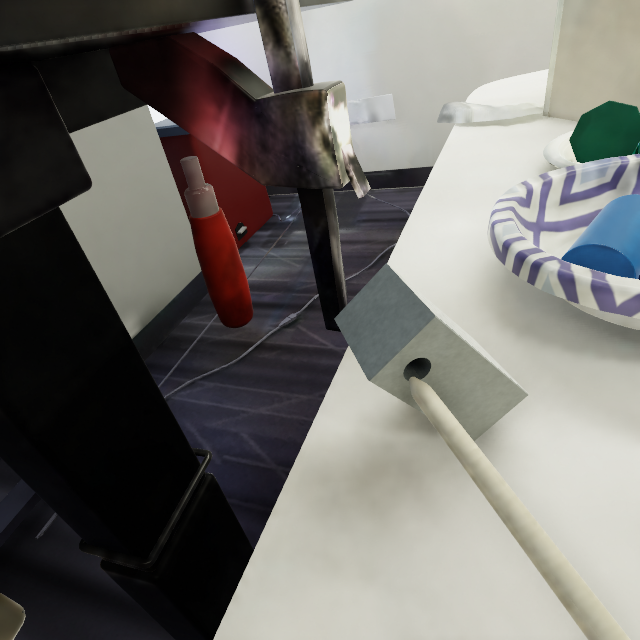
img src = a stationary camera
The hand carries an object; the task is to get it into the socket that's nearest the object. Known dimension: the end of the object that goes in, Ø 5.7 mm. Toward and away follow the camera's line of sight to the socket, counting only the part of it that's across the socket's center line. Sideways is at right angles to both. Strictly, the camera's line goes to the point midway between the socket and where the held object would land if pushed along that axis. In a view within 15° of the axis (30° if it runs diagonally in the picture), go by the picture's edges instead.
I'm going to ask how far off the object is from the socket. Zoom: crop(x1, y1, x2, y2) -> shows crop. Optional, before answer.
crop(360, 340, 470, 450)
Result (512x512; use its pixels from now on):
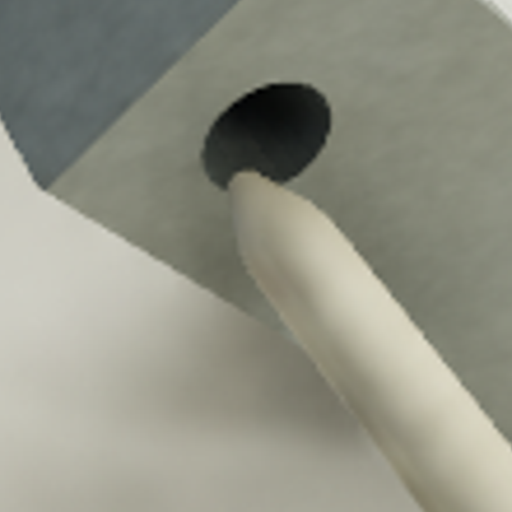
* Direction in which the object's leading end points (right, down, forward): [-0.36, -0.58, 0.73]
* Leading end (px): (241, 182)
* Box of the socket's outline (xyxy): [201, 82, 332, 193]
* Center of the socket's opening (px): (267, 138)
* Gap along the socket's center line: 0.7 mm
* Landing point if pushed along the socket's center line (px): (236, 175)
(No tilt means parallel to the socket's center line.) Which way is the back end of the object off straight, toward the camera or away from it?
Away from the camera, by 7°.
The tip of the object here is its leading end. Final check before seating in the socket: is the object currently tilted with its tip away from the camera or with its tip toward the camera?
It is tilted with its tip 7° toward the camera.
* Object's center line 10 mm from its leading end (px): (333, 303)
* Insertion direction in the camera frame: [-0.26, -0.53, 0.81]
